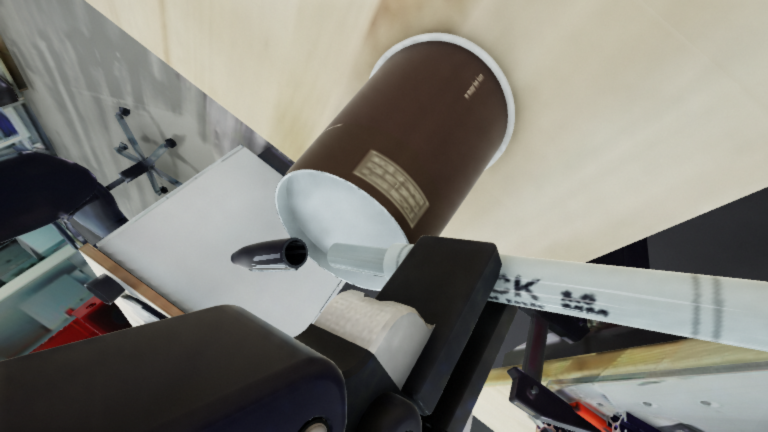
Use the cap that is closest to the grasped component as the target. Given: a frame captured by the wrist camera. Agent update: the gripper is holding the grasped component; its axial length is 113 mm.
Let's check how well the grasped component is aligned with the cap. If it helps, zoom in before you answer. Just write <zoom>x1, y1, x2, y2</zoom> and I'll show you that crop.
<zoom>250, 130, 440, 320</zoom>
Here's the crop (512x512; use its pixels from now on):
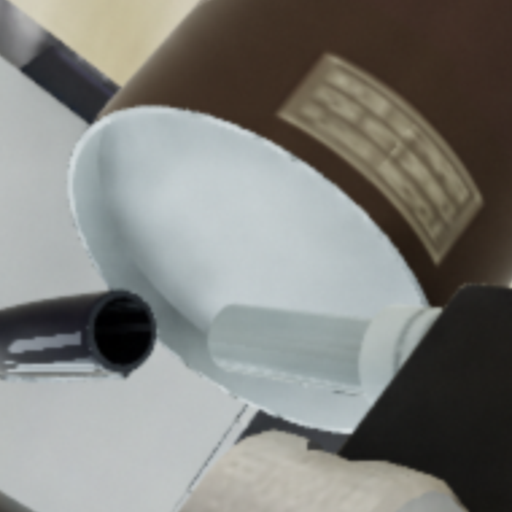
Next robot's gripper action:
Tilt the grasped component's rear end 8° up in the image, pivoting on its leading end. Shift the grasped component 2.1 mm up in the image and 0.6 mm away from the camera. Then push it straight in.
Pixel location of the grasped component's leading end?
(234, 336)
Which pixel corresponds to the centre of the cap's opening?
(123, 330)
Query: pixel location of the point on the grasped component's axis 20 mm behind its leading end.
(348, 353)
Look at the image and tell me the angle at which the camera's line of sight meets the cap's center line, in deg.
35°
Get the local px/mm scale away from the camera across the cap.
5.6
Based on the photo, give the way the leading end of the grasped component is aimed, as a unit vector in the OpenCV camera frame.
[-0.77, -0.02, 0.64]
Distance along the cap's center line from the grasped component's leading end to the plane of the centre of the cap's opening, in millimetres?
25.5 mm
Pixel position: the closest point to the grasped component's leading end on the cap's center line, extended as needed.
(236, 320)
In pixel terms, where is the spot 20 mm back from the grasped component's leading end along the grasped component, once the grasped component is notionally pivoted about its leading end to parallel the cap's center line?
(347, 328)
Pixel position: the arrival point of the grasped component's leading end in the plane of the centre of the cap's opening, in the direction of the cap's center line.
(120, 345)
